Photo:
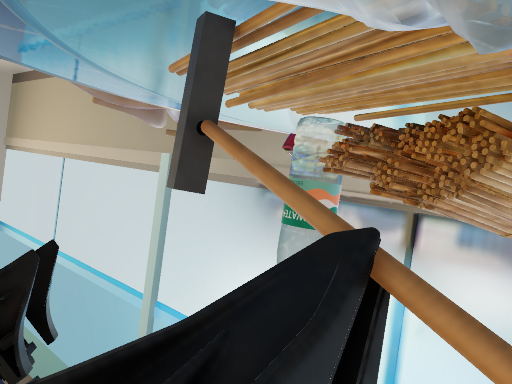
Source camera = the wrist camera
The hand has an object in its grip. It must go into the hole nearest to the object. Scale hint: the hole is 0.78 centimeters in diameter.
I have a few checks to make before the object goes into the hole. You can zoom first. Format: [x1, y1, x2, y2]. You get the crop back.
[150, 70, 250, 170]
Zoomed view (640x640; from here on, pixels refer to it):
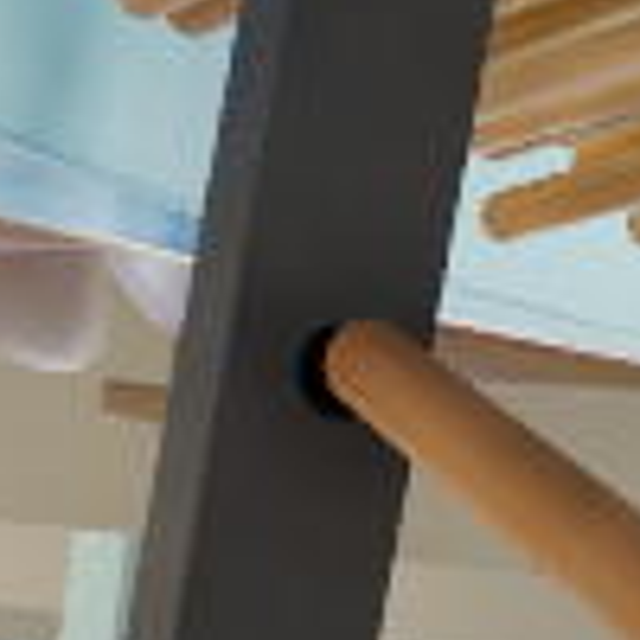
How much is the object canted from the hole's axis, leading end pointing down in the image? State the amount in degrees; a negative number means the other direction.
-12
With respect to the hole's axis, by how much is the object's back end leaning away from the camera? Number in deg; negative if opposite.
-6
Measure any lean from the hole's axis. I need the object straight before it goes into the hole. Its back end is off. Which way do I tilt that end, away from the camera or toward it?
Away from the camera.
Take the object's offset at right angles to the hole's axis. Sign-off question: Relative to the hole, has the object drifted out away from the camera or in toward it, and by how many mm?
Out away from the camera, 0.8 mm
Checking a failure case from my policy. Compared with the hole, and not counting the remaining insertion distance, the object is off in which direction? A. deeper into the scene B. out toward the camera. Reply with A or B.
A
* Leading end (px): [367, 362]
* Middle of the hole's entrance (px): [344, 371]
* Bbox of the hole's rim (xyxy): [297, 323, 389, 419]
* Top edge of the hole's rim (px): [335, 322]
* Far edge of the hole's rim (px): [390, 363]
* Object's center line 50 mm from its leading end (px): [532, 495]
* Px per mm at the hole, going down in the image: 12.5
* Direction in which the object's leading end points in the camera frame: [-0.31, -0.30, 0.90]
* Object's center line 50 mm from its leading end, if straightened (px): [587, 324]
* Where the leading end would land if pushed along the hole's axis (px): [353, 365]
